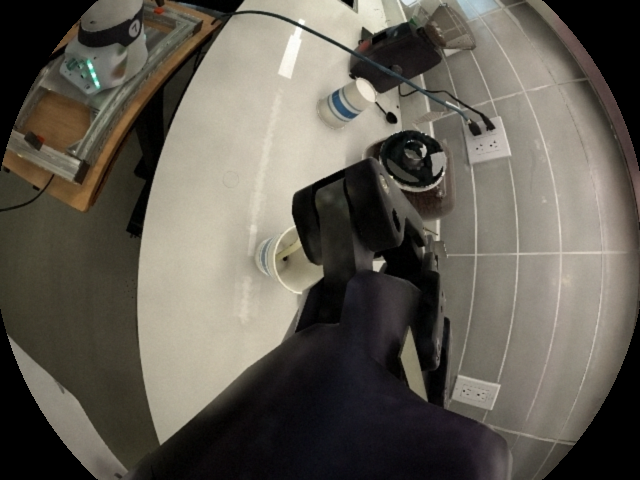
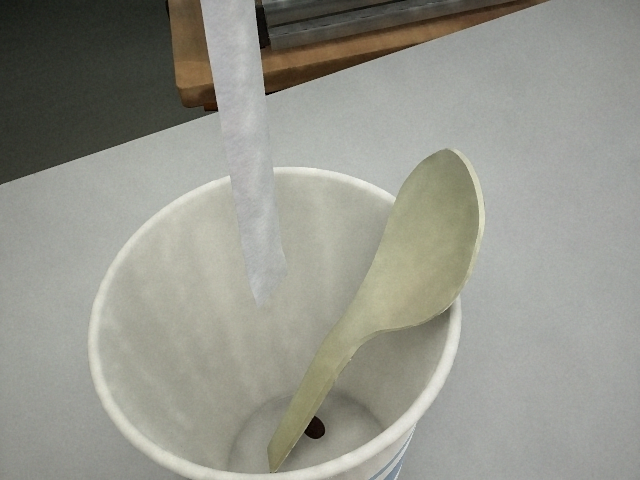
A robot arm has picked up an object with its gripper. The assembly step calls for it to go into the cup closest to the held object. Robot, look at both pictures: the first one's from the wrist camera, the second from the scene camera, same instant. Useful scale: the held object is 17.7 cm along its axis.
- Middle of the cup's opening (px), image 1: (306, 259)
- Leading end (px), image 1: (305, 258)
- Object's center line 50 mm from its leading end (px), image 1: (330, 257)
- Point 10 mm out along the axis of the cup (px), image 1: (310, 259)
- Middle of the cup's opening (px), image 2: (271, 299)
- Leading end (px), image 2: (272, 291)
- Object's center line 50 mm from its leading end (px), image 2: (250, 127)
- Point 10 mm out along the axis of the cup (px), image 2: (265, 274)
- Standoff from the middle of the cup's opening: 1 mm
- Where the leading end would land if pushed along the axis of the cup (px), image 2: (273, 294)
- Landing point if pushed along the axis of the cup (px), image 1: (305, 258)
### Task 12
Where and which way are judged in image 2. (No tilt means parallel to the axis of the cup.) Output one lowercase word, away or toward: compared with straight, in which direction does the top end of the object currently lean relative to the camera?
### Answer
away
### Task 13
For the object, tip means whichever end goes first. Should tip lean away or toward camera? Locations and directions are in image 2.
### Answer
away
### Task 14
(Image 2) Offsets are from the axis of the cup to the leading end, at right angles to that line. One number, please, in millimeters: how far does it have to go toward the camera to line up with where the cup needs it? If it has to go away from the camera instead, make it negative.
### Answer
+1 mm
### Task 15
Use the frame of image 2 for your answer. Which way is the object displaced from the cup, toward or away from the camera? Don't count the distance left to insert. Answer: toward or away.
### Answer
away
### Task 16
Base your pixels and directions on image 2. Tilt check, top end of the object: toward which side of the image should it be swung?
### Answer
Left
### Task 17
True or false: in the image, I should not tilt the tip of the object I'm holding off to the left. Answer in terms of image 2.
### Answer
True
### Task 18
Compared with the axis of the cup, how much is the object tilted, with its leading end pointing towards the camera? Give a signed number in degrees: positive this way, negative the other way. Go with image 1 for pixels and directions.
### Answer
-1
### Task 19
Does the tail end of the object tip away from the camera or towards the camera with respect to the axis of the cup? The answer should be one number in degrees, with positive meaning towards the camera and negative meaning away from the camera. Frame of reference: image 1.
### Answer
+1
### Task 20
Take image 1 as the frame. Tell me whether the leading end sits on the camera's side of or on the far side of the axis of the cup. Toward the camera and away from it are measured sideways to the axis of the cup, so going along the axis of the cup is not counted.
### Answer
Camera's side
